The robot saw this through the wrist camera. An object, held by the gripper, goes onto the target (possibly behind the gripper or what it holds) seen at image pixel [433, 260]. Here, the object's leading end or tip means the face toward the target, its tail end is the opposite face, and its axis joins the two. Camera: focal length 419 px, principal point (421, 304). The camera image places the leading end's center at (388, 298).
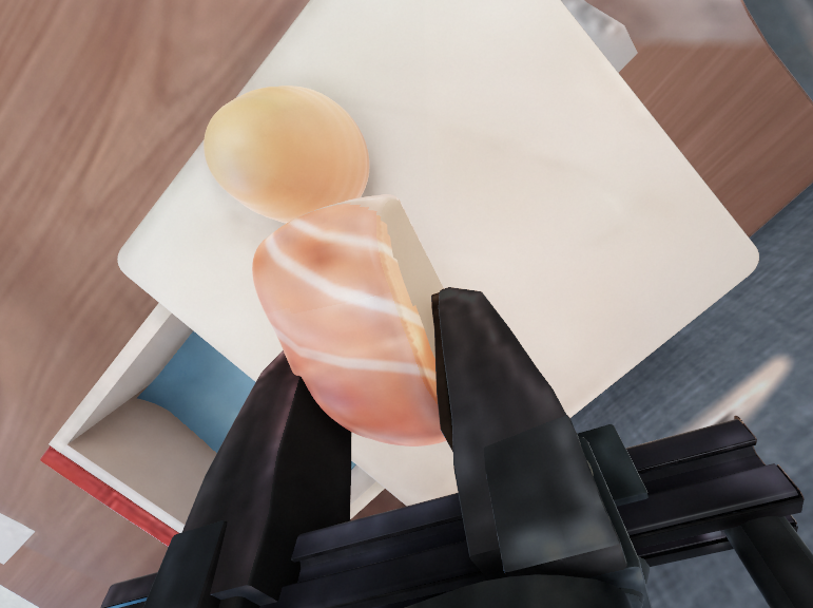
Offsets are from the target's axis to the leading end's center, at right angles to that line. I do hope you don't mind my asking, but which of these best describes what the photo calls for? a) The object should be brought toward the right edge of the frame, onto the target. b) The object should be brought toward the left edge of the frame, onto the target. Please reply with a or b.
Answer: a

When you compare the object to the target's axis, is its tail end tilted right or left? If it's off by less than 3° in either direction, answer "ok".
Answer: Left

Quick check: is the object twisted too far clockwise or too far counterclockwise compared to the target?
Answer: clockwise

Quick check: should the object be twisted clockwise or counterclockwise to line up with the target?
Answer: counterclockwise

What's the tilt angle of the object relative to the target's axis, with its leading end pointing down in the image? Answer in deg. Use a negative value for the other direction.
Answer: -24

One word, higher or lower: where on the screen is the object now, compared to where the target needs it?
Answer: lower

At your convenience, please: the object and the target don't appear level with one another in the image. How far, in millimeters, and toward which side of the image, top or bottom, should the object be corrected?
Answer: Toward the top, 3.4 mm

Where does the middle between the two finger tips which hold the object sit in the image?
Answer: (389, 356)

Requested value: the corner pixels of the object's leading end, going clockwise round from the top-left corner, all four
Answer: (276, 223), (392, 180), (482, 361), (385, 377)

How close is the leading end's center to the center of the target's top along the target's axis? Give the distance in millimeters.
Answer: Can't tell exactly from nearly end-on: roughly 22 to 36 mm. A look from the side would settle it.

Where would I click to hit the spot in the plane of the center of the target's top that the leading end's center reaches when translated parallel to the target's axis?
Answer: (398, 271)

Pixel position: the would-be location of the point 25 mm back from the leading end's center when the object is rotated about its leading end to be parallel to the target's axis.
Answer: (374, 336)
